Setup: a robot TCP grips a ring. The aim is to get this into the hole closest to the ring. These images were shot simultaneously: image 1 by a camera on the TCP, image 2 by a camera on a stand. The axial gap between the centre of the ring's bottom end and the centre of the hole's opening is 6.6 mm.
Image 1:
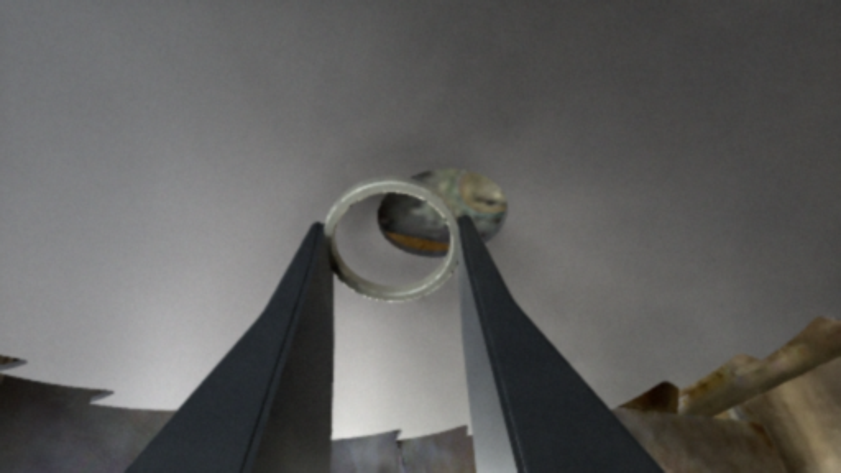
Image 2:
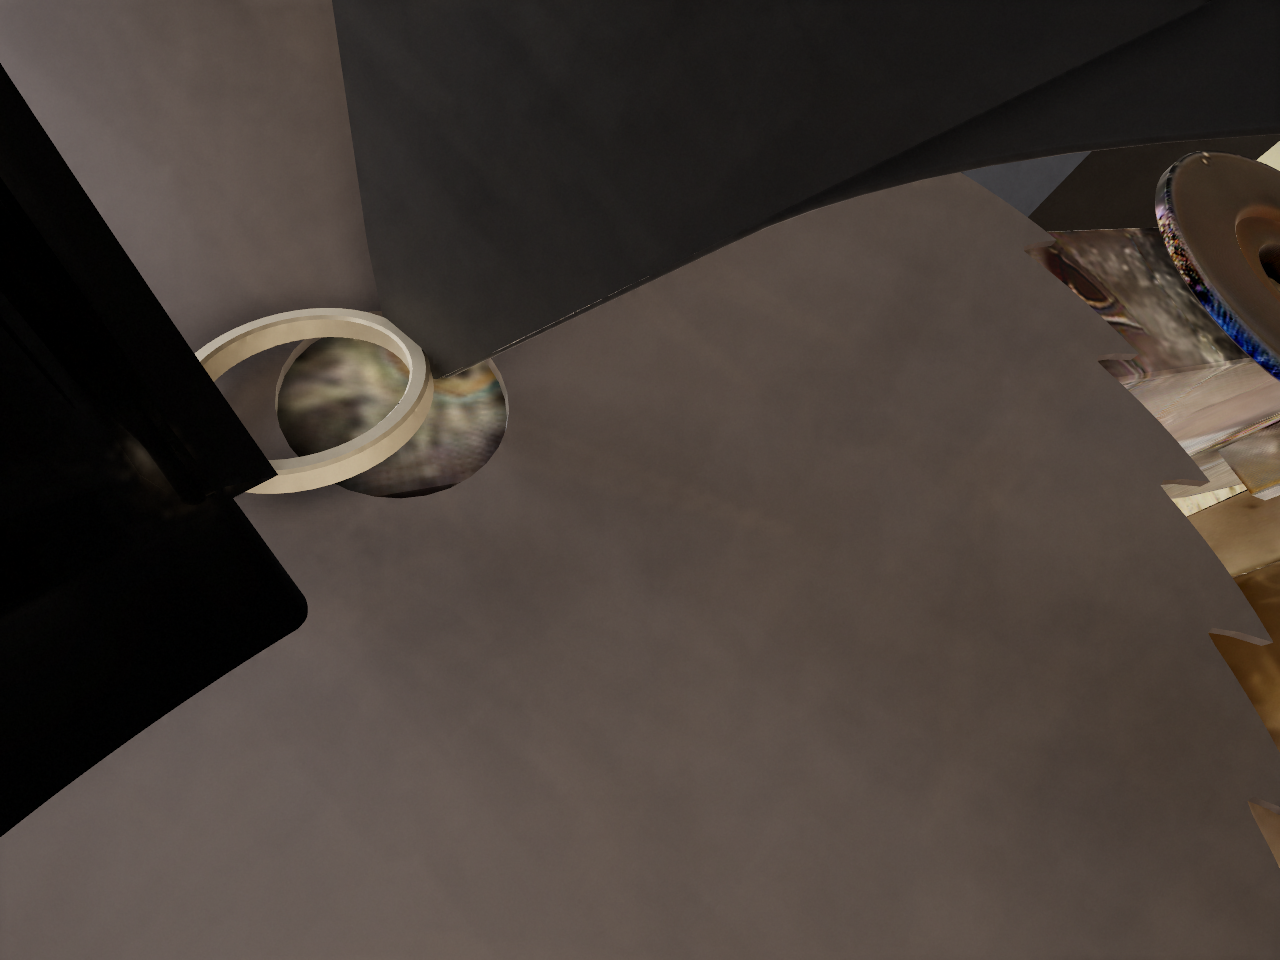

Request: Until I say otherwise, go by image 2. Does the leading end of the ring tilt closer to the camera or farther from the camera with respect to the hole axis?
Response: Closer
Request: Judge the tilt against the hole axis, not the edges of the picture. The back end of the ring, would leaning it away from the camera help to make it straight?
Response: No
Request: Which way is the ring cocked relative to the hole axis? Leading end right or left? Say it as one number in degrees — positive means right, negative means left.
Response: 11
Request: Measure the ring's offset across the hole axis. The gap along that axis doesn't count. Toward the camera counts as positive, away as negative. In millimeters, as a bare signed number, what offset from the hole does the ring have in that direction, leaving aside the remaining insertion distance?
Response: 4
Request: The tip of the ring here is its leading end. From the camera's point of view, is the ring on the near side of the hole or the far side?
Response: The near side.
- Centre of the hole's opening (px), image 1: (442,217)
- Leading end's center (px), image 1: (393,238)
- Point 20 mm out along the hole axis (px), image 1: (451,288)
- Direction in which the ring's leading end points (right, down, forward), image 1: [-0.02, -0.50, 0.87]
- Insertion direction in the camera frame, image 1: [-0.06, -0.76, 0.64]
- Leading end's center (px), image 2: (307,401)
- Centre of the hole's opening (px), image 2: (397,398)
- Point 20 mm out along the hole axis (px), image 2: (399,303)
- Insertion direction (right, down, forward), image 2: [-0.29, 0.45, 0.84]
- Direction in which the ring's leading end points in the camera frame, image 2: [-0.03, 0.67, 0.74]
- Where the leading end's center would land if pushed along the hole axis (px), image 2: (312,429)
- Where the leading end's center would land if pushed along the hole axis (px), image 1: (392,216)
